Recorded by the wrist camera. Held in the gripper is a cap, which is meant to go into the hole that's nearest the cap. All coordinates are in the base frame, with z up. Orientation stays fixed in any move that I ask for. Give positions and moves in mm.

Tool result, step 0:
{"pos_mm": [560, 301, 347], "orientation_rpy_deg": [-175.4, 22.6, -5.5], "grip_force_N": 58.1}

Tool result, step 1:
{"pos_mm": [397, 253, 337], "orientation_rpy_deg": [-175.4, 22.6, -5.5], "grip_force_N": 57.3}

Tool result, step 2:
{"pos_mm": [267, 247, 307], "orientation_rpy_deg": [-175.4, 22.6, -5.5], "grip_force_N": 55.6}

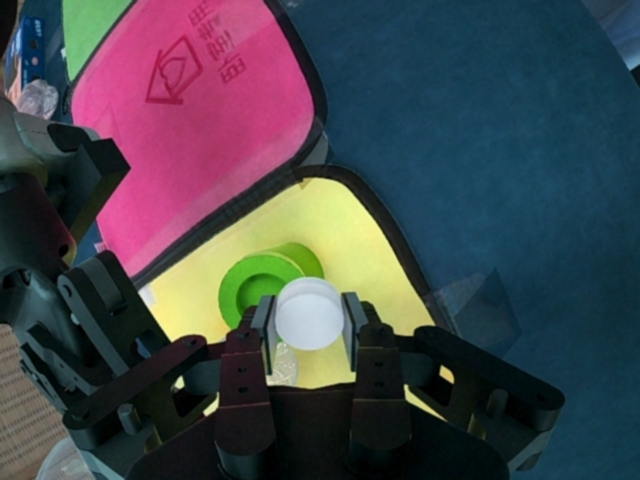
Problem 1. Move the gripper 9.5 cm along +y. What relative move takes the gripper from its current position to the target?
[0, 95, 0]
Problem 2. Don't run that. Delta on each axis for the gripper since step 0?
[-293, -54, -40]
